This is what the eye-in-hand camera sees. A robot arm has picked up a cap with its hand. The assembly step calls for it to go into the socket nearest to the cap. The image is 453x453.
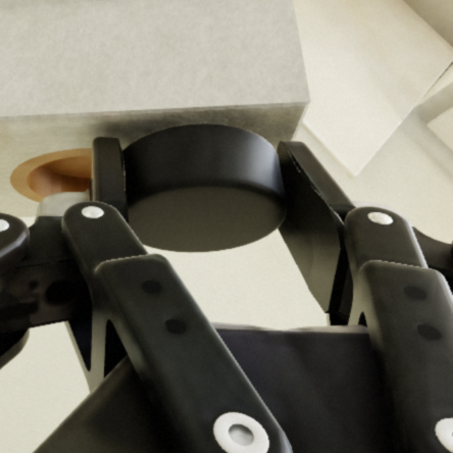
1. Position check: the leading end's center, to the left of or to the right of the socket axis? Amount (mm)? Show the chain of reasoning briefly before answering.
Leading end at (194, 164), socket at (96, 183)
Gap along the axis ≈ 5.0 mm
Pushed straight in, it lands at (192, 147)
Its miss has a component of 97.4 px to the right
Scale that way ≈ 3.43 px/mm
Offset = 97.4 / 3.43 = 28.4 mm
So: Right, 28.4 mm

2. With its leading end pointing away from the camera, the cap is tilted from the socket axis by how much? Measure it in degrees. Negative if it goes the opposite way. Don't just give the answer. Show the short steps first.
Leading end at (194, 164)
10 mm back along its center line: (197, 197)
If it were straight, that would be at (196, 199)
The difference has a component of 1.6 px nearer to the camera
At about 1.32 px/mm, that's 1.6 / 1.32 = 1.2 mm
Its back end leans asin(1.2 / 10) = 7° that way, so its leading end points further from the camera
So: 7

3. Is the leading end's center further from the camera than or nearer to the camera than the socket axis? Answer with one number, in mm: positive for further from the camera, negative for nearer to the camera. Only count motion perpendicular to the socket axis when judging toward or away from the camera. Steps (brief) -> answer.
Leading end at (194, 164), socket at (96, 183)
Gap along the axis ≈ 5.0 mm
Pushed straight in, it lands at (192, 147)
Its miss has a component of 33.1 px nearer to the camera
Scale that way ≈ 1.31 px/mm
Offset = 33.1 / 1.31 = 25.3 mm
So: -25.3

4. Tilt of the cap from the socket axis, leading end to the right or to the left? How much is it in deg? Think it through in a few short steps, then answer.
Leading end at (194, 164)
10 mm back along its center line: (197, 197)
If it were straight, that would be at (196, 199)
The difference has a component of 0.0 px to the left
At about 3.9 px/mm, that's 0.0 / 3.9 = 0.0 mm
Its back end leans asin(0.0 / 10) = 0° that way
So: 0°
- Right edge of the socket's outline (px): (166, 181)
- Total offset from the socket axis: 38.0 mm
